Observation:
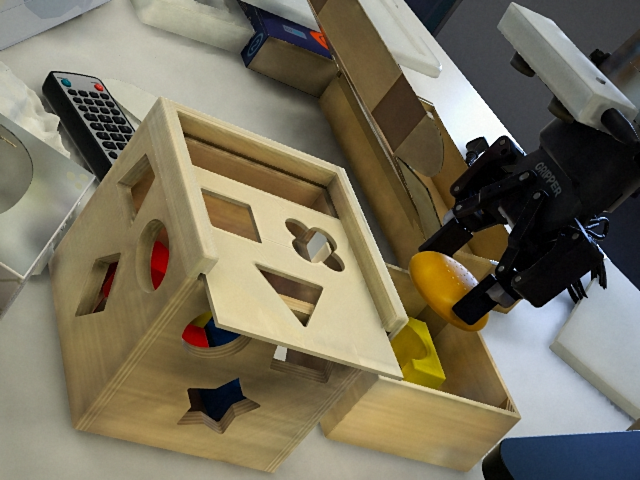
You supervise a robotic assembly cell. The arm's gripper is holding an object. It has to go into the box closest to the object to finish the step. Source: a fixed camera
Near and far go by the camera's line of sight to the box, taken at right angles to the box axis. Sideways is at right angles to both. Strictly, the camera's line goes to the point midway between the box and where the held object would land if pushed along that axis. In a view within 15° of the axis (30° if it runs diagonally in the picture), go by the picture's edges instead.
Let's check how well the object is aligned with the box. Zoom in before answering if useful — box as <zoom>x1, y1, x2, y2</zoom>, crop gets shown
<zoom>290, 160, 580, 450</zoom>
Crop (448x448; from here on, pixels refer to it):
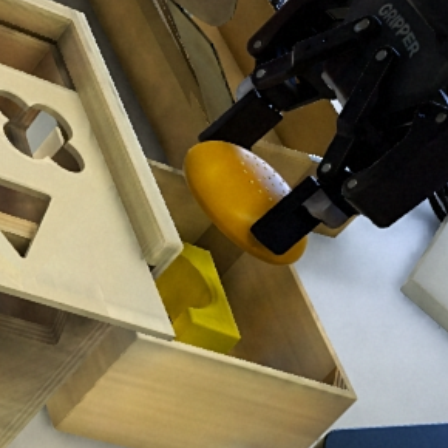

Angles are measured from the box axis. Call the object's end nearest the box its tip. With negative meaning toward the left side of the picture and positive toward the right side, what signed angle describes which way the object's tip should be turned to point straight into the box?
+3.3°

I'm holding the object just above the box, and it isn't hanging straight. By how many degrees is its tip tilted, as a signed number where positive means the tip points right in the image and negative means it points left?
-3.3°

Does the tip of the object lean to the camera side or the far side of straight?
It leans to the camera side, by 3.4°.

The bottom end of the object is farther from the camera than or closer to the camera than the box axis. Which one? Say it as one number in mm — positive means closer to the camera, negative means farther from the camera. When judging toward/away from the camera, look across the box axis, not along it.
-24.4

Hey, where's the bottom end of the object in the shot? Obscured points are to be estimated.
[237, 210]

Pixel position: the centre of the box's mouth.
[205, 261]

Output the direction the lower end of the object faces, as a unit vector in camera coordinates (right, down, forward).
[-0.62, 0.67, 0.41]

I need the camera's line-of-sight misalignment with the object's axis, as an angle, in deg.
68.1°

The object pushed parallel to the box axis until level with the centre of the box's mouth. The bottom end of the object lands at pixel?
[213, 236]
